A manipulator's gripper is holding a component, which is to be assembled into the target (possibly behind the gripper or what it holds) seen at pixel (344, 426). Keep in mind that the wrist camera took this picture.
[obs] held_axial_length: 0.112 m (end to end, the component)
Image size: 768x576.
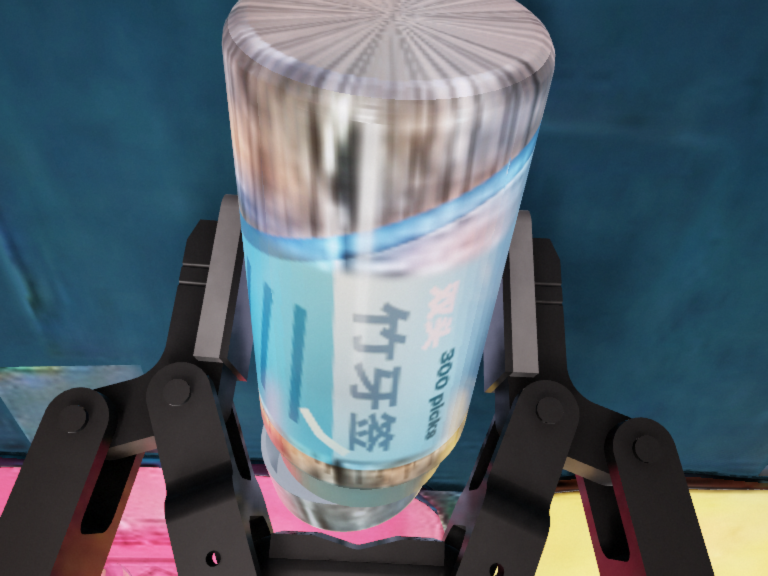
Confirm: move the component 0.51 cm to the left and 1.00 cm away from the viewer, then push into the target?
Not yet. Swing the component's tail end 8.6 degrees to the left and 5.3 degrees away from the viewer, pivoting on its leading end. Then make that move, and guide it straight in.
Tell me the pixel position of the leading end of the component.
[362, 427]
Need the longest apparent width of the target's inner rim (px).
161
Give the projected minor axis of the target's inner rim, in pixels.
129
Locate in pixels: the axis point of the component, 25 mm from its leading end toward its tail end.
[366, 371]
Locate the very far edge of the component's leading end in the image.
[347, 361]
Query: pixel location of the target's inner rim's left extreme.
[265, 446]
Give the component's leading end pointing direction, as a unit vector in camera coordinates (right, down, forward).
[-0.06, 0.71, 0.70]
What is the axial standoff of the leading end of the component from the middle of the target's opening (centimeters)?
1.11
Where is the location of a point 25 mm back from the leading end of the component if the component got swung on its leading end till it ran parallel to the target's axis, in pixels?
[349, 367]
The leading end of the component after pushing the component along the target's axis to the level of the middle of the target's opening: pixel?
[367, 450]
